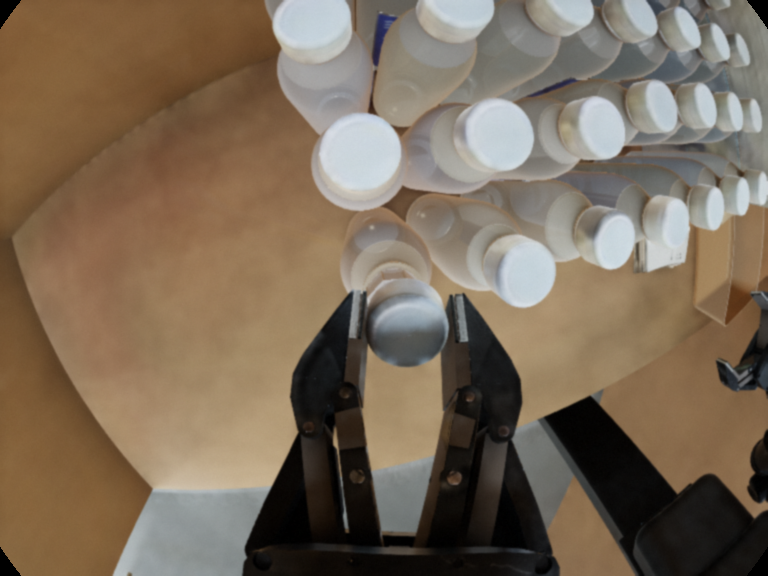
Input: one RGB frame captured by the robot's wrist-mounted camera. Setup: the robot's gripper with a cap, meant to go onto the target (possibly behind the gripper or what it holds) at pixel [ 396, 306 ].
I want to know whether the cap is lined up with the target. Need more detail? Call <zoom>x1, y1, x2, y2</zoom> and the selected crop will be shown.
<zoom>320, 230, 460, 370</zoom>
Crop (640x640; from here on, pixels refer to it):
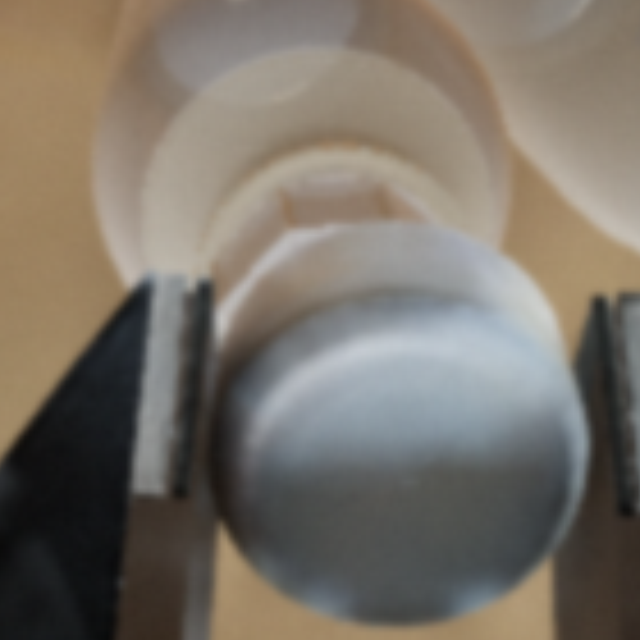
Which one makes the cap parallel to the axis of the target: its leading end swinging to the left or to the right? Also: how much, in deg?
Left, 6.4°
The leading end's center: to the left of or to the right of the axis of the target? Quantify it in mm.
Right, 2.7 mm
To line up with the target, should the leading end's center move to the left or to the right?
Left
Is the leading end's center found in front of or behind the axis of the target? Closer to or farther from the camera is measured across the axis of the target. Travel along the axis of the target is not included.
Behind
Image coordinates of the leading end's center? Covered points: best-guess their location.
[391, 383]
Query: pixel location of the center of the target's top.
[350, 351]
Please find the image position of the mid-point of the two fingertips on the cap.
[395, 389]
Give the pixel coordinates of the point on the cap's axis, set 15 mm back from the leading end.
[398, 462]
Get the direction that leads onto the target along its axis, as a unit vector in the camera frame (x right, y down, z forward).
[-0.08, -0.32, 0.94]
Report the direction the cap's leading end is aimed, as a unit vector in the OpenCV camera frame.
[0.02, -0.37, 0.93]
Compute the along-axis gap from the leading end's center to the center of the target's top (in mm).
4.5 mm
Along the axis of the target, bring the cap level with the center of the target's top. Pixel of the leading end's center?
[385, 364]
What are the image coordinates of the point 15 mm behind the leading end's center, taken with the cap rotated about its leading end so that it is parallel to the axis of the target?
[416, 454]
